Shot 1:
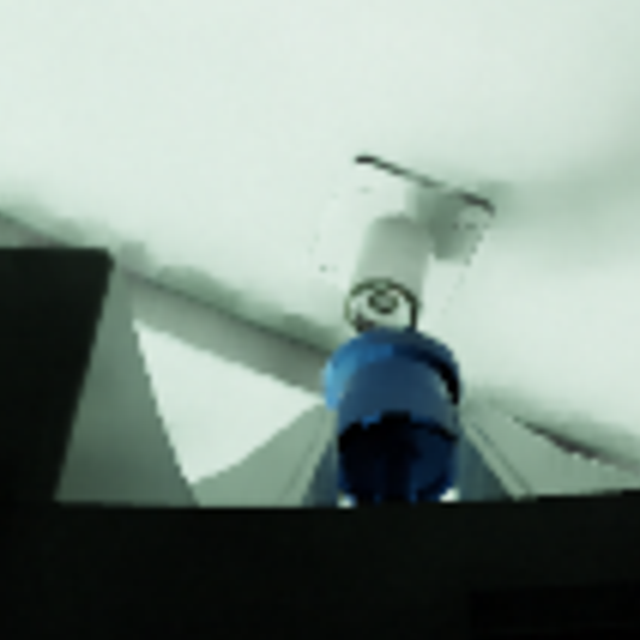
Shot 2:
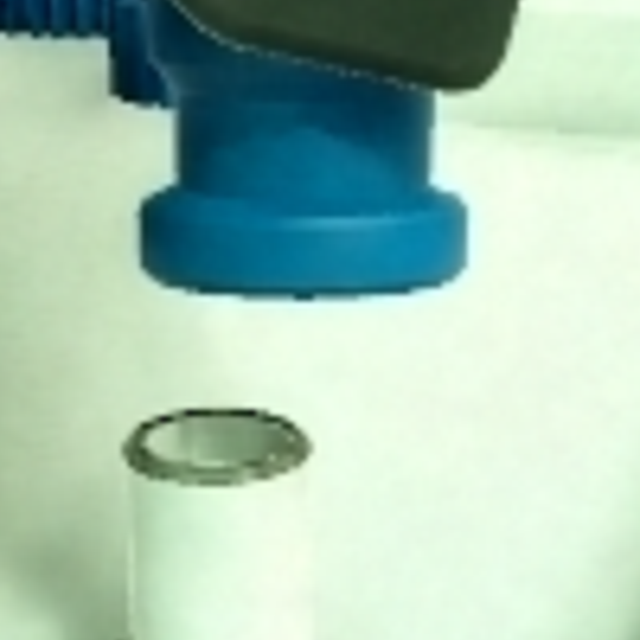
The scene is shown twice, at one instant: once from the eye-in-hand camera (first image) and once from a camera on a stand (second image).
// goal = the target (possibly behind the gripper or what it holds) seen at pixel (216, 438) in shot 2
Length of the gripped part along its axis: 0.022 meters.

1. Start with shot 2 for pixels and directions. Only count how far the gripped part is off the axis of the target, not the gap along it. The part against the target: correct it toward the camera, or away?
toward the camera
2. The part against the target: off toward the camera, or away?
away
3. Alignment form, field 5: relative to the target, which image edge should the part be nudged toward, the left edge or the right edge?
Left edge
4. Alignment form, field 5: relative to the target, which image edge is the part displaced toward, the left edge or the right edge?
Right edge
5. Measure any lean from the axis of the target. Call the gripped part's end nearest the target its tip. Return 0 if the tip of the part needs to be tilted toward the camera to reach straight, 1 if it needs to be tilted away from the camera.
1
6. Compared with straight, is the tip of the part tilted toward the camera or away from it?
The tip is tilted 8° toward the camera.
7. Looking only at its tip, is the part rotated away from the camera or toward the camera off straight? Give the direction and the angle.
Toward the camera, 8°
